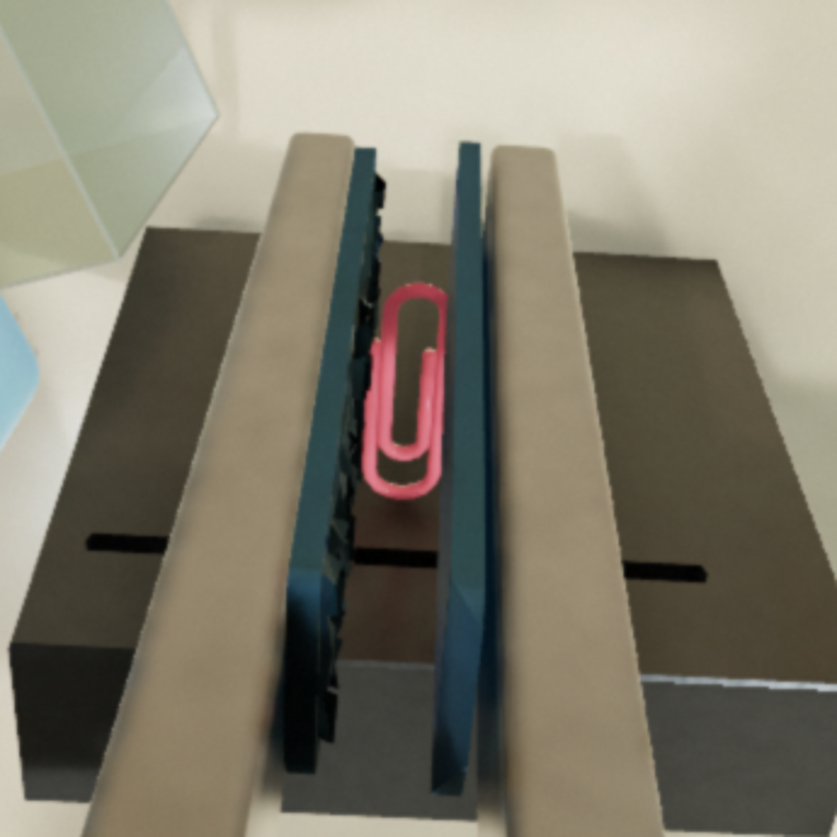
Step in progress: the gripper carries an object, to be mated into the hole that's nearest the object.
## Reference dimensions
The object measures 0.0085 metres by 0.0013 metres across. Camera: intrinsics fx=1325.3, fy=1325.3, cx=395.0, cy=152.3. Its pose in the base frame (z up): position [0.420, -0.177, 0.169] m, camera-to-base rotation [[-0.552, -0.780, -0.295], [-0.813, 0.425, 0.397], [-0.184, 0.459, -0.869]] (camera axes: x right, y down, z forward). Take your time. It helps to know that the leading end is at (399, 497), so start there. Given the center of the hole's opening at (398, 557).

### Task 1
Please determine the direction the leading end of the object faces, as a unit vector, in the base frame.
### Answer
[-0.79, 0.61, -0.07]

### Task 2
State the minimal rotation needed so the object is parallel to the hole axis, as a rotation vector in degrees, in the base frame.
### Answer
[3, 3, 0]

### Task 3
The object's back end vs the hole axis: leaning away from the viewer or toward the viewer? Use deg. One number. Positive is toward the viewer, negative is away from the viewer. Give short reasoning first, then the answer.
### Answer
Leading end at (399, 497)
20 mm back along its center line: (408, 357)
If it were straight, that would be at (412, 349)
The difference has a component of 8.8 px toward the viewer
At about 6.03 px/mm, that's 8.8 / 6.03 = 1.5 mm
Its back end leans asin(1.5 / 20) = 4° that way, so its leading end points away from the viewer
=> 4

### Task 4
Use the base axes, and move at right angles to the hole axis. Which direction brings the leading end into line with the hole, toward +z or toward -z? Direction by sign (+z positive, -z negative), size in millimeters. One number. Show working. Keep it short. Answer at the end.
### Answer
Move to the right ≈ 0.4 mm, along [-0.61, -0.78, -0.12]
Move away from the viewer ≈ -8.1 mm, along [0.07, 0.09, -0.99]
z: 0.4 × -0.12 + -8.1 × -0.99 = 8.0 mm
=> 8.0

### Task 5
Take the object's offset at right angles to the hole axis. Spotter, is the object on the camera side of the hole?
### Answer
No

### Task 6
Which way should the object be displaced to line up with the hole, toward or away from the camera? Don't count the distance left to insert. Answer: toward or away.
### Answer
toward

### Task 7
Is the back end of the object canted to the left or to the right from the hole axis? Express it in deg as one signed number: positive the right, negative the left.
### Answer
-1

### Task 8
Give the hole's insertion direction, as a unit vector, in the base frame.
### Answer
[-0.79, 0.61, 0.00]
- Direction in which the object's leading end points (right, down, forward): [-0.04, 0.84, 0.54]
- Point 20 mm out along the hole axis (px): (411, 406)
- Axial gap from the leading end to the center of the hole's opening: 0.7 mm
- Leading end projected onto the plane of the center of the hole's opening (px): (399, 502)
